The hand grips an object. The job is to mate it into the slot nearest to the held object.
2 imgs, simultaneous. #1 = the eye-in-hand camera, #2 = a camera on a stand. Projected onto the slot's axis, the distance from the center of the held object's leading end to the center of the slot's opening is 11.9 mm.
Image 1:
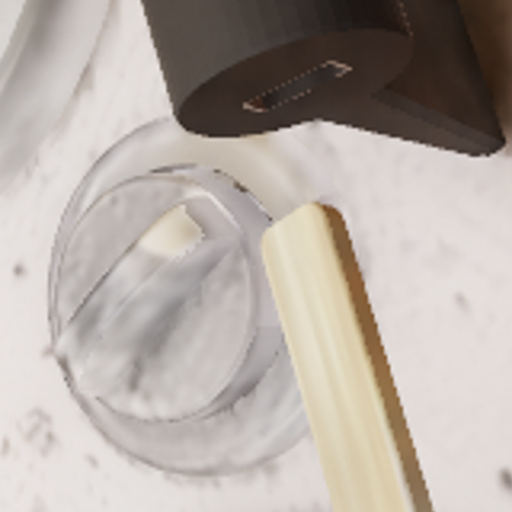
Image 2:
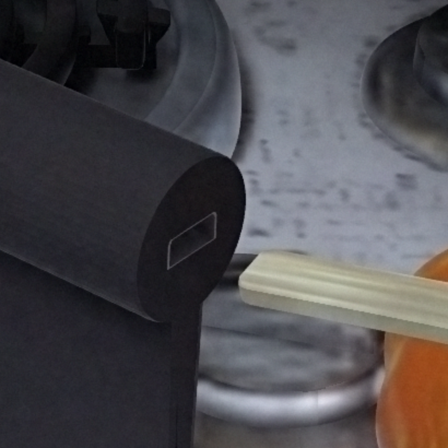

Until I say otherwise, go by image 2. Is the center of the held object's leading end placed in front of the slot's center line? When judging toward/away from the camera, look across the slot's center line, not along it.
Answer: Yes

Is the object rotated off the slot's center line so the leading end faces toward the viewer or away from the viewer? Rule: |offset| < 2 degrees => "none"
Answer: Away

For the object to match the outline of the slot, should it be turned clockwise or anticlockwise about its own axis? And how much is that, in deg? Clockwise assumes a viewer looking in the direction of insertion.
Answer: Clockwise, 10 degrees

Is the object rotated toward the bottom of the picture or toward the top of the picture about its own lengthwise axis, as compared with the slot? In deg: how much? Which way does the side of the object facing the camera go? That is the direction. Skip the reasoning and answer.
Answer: Down, 10 degrees

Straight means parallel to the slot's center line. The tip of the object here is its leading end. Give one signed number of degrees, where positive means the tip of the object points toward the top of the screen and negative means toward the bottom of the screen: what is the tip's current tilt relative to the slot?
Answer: -11

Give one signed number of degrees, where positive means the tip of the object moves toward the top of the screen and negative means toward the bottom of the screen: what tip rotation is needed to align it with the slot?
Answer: 11
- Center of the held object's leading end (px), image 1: (295,219)
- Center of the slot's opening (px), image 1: (296,87)
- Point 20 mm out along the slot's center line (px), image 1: (360,292)
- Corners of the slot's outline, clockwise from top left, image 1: (244,104), (328,62), (348,70), (265,110)
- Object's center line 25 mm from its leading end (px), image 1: (373,482)
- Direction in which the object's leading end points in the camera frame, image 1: [-0.25, -0.89, 0.38]
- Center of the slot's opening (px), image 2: (192,239)
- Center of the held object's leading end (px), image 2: (252,273)
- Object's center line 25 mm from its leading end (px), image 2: (426,307)
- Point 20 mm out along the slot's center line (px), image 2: (319,296)
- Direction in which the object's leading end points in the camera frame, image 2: [-0.82, -0.18, 0.54]
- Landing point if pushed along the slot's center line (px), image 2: (177,240)
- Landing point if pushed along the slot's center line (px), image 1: (258,99)
